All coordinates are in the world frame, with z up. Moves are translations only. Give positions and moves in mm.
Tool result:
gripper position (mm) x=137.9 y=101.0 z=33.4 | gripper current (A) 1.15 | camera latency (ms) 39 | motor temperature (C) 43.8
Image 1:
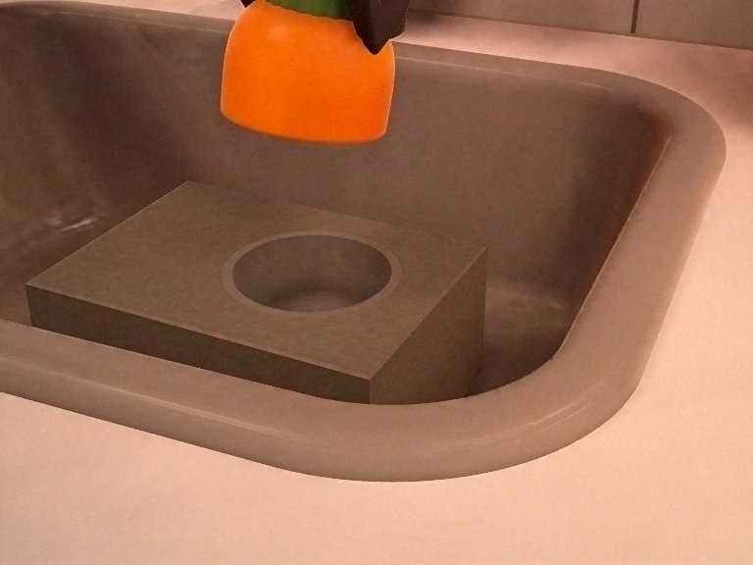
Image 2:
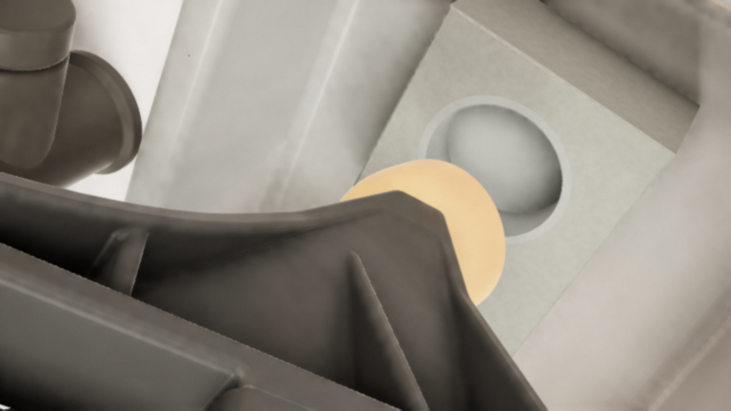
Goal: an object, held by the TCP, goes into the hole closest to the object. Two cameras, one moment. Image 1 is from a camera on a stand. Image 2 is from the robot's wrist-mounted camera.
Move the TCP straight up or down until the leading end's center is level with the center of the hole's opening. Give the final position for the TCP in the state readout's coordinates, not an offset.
x=137.9 y=101.0 z=-4.3
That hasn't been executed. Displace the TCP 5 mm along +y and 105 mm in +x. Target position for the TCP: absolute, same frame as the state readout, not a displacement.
x=242.9 y=106.0 z=33.4
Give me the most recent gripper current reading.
1.15 A
